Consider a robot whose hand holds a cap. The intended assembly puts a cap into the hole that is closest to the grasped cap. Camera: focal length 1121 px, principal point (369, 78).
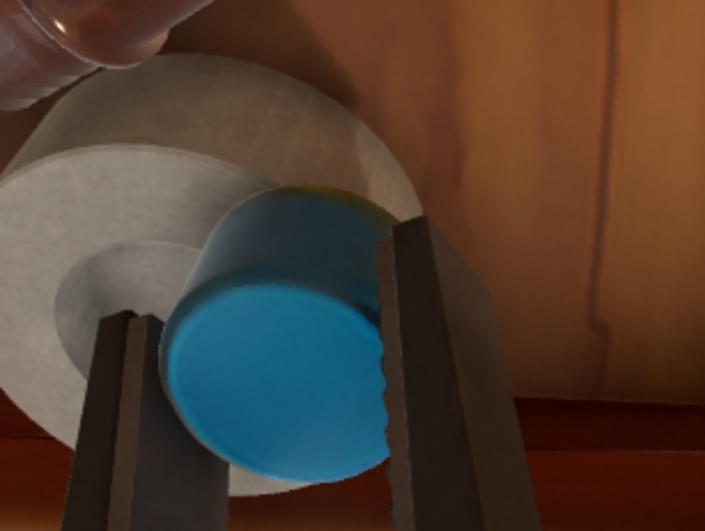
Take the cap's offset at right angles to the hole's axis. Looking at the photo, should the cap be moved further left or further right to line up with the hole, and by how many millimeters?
Further left, 16.1 mm

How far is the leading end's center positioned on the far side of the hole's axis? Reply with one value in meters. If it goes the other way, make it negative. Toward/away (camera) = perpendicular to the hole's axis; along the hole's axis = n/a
-0.0231

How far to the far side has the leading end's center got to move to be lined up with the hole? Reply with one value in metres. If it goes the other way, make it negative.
0.0231

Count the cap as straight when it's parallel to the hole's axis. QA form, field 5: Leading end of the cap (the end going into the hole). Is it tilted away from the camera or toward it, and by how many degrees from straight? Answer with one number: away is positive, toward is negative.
6°

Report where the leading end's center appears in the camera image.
(317, 285)

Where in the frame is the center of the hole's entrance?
(175, 340)

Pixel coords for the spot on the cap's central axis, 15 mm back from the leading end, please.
(294, 356)

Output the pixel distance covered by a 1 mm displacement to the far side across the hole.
4.7

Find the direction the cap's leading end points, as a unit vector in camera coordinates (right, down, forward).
[0.15, -0.42, 0.90]

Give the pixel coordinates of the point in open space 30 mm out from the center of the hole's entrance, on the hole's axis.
(100, 509)

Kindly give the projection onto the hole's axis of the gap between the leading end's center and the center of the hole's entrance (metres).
0.0029 m

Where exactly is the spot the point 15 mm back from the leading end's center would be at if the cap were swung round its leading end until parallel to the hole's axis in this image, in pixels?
(292, 366)

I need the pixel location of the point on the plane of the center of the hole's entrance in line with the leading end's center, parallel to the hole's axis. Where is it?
(322, 271)
